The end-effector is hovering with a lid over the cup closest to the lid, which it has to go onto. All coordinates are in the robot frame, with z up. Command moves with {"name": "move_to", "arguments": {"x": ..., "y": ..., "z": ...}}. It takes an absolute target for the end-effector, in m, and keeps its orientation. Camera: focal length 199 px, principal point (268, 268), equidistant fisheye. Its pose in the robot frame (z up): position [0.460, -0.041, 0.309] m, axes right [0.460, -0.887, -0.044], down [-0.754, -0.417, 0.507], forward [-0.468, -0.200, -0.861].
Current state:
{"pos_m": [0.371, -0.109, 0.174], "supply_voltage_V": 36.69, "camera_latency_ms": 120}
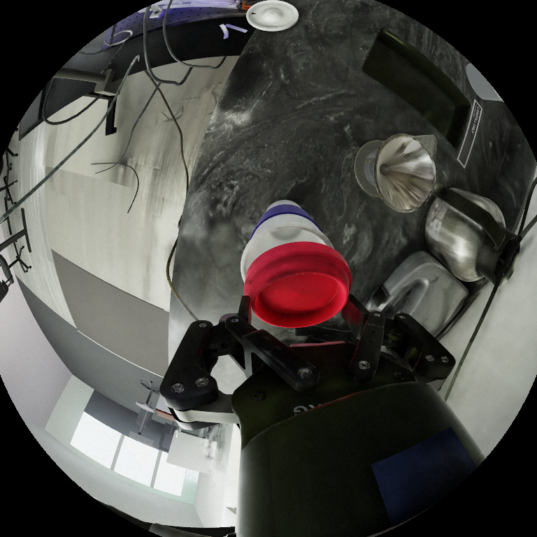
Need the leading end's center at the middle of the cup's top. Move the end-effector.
{"name": "move_to", "arguments": {"x": 0.372, "y": -0.101, "z": 0.161}}
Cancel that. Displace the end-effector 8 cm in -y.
{"name": "move_to", "arguments": {"x": 0.371, "y": -0.189, "z": 0.174}}
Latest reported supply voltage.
36.69 V
